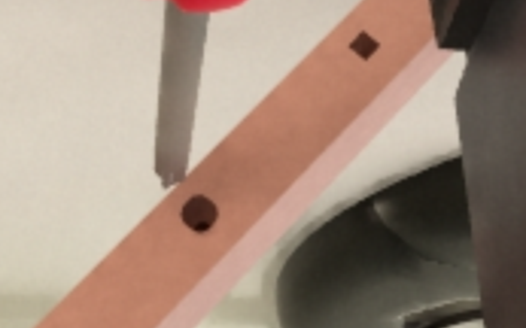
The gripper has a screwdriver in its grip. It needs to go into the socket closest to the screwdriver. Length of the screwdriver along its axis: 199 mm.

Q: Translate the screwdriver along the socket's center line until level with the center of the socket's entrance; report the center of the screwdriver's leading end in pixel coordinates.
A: (171, 195)

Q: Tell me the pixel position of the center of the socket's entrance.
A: (199, 213)

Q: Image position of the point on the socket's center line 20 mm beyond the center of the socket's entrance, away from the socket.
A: (193, 174)

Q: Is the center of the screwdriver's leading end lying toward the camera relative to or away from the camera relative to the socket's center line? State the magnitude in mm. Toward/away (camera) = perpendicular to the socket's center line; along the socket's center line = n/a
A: away, 4.2 mm

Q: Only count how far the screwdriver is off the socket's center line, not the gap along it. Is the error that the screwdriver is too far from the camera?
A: Yes

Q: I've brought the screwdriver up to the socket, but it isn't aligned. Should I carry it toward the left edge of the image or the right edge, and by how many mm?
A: The right edge, 4.3 mm

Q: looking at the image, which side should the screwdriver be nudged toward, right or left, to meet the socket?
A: right

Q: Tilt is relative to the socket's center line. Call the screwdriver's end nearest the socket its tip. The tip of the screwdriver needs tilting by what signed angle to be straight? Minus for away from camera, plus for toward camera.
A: +3°

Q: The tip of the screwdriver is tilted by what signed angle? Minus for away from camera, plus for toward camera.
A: -3°

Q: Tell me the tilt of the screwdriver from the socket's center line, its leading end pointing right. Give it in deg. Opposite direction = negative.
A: -6

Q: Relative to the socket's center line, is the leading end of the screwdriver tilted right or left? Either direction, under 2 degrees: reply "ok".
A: left

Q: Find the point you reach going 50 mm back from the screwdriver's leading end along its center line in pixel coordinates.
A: (180, 74)

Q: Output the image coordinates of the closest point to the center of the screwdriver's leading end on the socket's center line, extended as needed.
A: (197, 201)

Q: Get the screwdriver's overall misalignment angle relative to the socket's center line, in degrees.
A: 6 degrees
